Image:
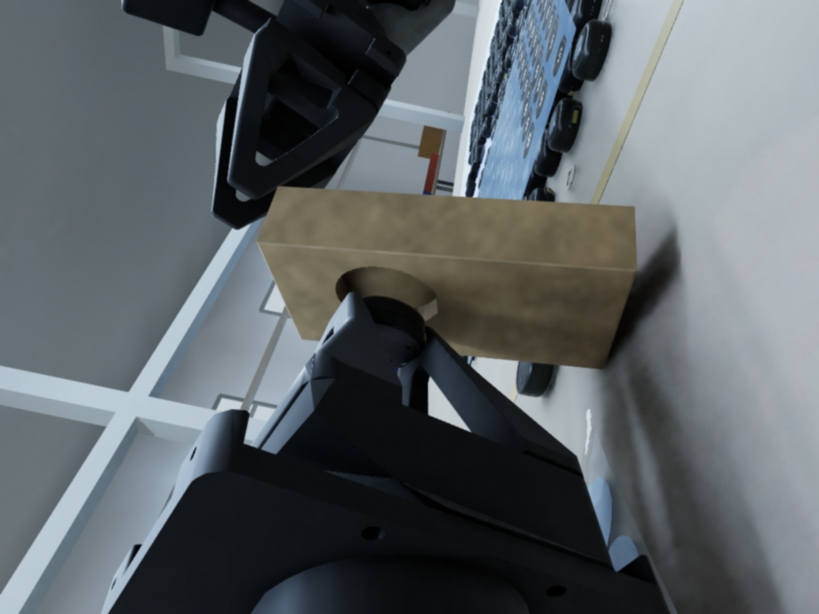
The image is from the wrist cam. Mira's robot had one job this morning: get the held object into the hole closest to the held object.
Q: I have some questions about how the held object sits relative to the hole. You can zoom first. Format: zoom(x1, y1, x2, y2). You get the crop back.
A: zoom(300, 150, 520, 370)
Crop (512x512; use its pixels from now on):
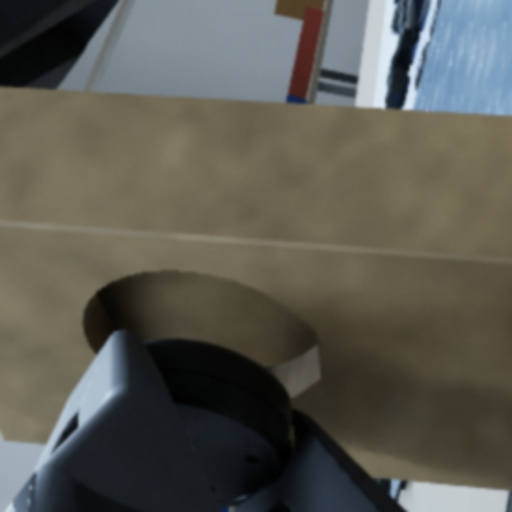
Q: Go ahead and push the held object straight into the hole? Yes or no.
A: Yes. It's lined up and straight, so slide it straight in.
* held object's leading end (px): (197, 381)
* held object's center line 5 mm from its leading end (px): (191, 410)
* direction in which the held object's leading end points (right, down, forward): [0.16, -0.83, 0.54]
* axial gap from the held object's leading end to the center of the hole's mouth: 6.3 mm
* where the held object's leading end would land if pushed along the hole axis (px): (205, 344)
